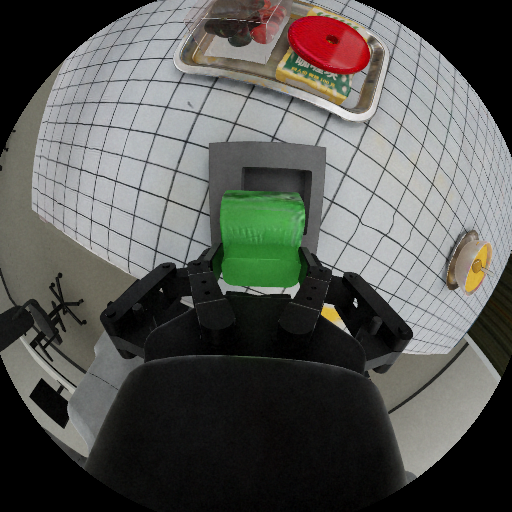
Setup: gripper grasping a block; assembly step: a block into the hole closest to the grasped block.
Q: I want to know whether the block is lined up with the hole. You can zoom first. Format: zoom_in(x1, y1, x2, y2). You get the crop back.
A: zoom_in(180, 130, 340, 290)
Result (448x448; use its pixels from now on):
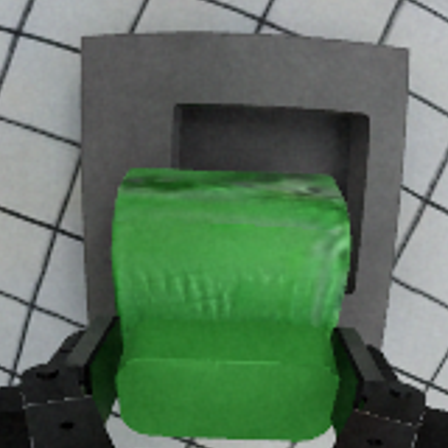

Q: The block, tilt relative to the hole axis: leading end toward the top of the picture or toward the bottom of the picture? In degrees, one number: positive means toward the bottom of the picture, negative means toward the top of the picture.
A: -13.1

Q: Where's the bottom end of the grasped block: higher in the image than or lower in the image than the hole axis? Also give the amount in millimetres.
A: lower, 18.0 mm

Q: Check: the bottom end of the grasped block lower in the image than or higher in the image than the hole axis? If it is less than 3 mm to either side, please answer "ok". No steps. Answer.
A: lower

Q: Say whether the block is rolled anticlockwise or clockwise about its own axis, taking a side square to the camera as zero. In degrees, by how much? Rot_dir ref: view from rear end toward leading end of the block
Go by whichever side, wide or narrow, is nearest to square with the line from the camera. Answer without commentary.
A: clockwise, 0.1 deg

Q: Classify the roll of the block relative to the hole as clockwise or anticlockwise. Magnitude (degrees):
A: clockwise, 0.4 deg

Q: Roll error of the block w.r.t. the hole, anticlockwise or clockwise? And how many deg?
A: clockwise, 0.4 deg
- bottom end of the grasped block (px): (226, 258)
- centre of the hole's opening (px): (268, 201)
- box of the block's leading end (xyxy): [127, 166, 332, 339]
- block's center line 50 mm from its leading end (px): (223, 346)
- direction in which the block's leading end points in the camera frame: [0.04, -0.60, 0.80]
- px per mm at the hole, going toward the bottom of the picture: 2.8

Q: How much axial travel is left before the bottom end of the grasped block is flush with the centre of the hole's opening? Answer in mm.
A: Unclear from nearly end-on: about 0 to 19 mm. A look from the side would help.
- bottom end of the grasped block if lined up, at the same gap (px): (271, 206)
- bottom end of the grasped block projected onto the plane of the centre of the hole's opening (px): (226, 251)
